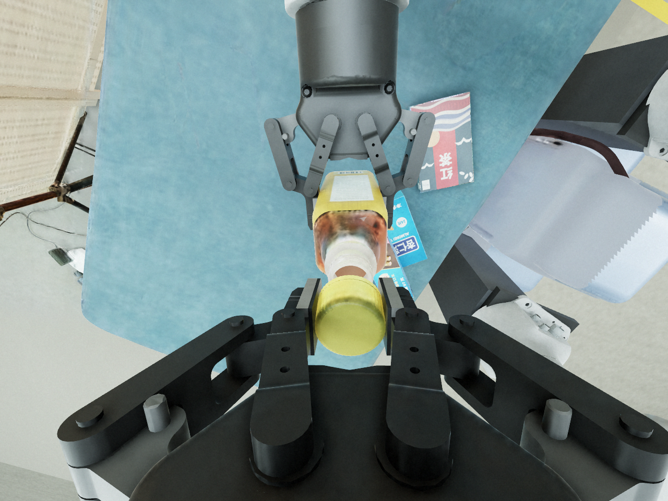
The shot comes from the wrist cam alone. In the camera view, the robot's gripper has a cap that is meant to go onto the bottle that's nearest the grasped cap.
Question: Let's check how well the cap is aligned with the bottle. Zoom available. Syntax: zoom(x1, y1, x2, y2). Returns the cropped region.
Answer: zoom(270, 200, 400, 330)
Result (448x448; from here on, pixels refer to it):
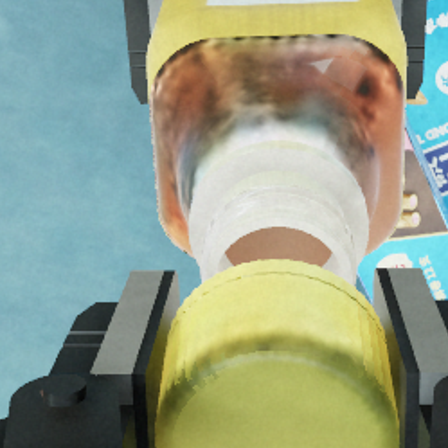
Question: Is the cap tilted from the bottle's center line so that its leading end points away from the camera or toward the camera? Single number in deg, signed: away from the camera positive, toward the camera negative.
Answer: 0
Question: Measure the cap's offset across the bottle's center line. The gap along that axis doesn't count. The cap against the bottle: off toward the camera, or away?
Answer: toward the camera
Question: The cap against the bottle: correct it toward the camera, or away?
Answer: away
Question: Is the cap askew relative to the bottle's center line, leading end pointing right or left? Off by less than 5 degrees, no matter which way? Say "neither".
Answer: neither
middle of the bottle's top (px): [278, 283]
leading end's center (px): [276, 351]
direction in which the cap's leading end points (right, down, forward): [0.04, -0.42, 0.90]
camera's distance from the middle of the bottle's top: 17.8 cm
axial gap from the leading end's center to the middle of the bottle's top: 28.8 mm
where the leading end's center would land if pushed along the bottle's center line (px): [276, 251]
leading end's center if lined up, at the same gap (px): [278, 386]
